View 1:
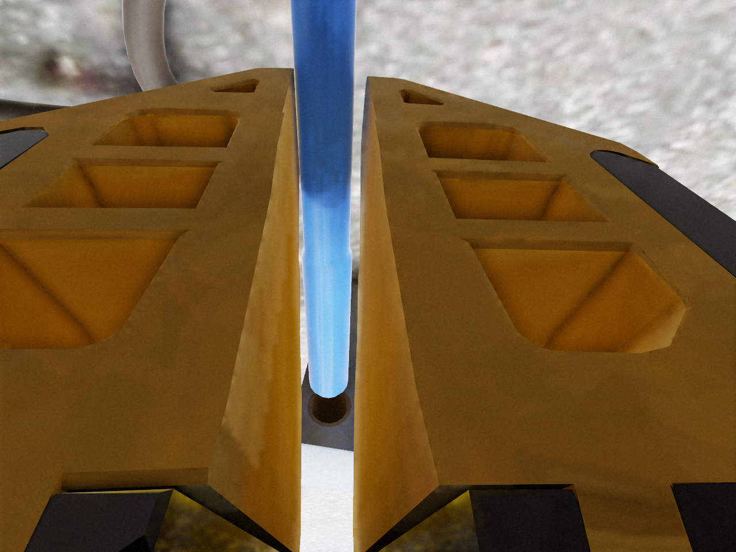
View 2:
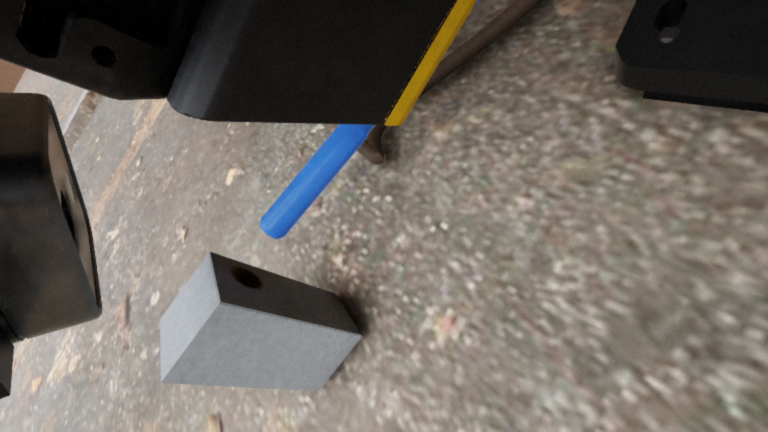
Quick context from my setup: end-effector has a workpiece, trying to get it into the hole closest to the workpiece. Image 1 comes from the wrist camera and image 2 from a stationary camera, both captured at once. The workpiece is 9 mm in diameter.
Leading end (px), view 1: [328, 385]
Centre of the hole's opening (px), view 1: [329, 406]
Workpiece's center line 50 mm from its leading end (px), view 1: [326, 216]
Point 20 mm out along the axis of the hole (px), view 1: [328, 366]
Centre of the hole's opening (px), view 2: [247, 277]
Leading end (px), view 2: [269, 232]
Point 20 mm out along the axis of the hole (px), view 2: [282, 229]
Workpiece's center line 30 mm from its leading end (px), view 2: [330, 158]
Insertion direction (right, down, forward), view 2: [-0.61, 0.79, 0.09]
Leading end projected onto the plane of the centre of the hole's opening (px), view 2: [236, 276]
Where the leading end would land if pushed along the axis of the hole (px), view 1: [329, 419]
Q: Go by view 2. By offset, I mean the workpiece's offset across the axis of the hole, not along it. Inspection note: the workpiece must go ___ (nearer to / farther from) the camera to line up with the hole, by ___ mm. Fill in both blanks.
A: Farther from, 2.7 mm
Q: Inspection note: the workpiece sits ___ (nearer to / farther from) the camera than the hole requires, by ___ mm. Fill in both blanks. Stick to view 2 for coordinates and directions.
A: Nearer to, 2.7 mm
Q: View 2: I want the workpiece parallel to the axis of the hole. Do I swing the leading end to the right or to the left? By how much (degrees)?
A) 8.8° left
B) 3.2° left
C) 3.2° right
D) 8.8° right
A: C
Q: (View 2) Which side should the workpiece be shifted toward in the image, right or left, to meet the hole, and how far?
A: Right, 2.9 mm
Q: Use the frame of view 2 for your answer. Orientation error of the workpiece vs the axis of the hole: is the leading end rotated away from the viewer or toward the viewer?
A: Toward
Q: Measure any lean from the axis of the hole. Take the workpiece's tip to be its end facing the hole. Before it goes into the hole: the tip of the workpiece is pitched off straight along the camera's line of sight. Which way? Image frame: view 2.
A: Toward the lens
